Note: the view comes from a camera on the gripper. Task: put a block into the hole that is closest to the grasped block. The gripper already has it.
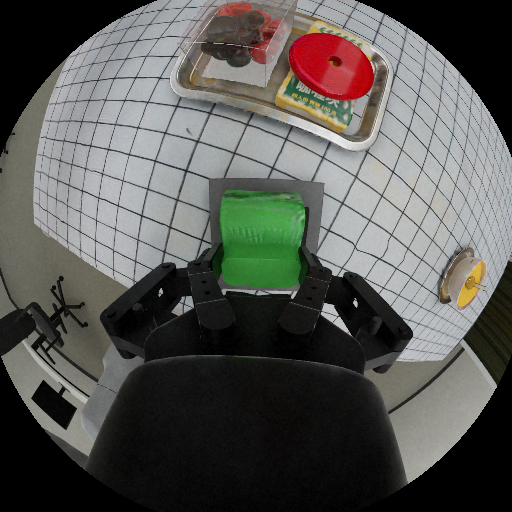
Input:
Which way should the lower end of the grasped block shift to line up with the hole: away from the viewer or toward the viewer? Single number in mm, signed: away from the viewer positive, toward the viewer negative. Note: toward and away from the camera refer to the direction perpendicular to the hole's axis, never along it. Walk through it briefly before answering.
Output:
Leading end at (260, 222), hole at (274, 237)
Gap along the axis ≈ 11.9 mm
Pushed straight in, it lands at (261, 219)
Its miss has a component of 19.0 px toward the viewer
Scale that way ≈ 0.95 px/mm
Offset = 19.0 / 0.95 = 20.0 mm
So: +20.0
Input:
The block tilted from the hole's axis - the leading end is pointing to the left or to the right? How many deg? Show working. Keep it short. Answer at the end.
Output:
Leading end at (260, 222)
50 mm back along its center line: (259, 253)
If it were straight, that would be at (260, 239)
The difference has a component of 2.2 px to the left
At about 1.42 px/mm, that's 2.2 / 1.42 = 1.5 mm
Its tail end leans asin(1.5 / 50) = 2° that way, so its leading end points to the right
So: Right, 2 degrees
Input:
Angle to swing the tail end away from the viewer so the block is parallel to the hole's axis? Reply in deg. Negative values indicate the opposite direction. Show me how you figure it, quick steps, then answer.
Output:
Leading end at (260, 222)
50 mm back along its center line: (259, 253)
If it were straight, that would be at (260, 239)
The difference has a component of 14.9 px away from the viewer
At about 1.33 px/mm, that's 14.9 / 1.33 = 11.2 mm
Its tail end leans asin(11.2 / 50) = 13° that way, so its leading end points toward the viewer
So: -13
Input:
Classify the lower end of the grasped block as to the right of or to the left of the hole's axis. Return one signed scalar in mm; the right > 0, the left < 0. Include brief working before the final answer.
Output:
Leading end at (260, 222), hole at (274, 237)
Gap along the axis ≈ 11.9 mm
Pushed straight in, it lands at (261, 219)
Its miss has a component of 11.4 px to the left
Scale that way ≈ 0.98 px/mm
Offset = 11.4 / 0.98 = 11.6 mm
So: -11.6
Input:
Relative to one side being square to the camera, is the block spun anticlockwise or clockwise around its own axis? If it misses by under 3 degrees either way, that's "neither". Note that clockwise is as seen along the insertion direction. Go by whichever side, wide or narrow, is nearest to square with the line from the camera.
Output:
neither
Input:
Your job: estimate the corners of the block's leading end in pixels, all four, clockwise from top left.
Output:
(225, 189), (298, 192), (290, 251), (229, 248)
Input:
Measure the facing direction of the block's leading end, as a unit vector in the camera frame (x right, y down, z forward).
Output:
[0.04, -0.60, 0.80]
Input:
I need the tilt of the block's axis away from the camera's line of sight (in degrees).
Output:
27 degrees
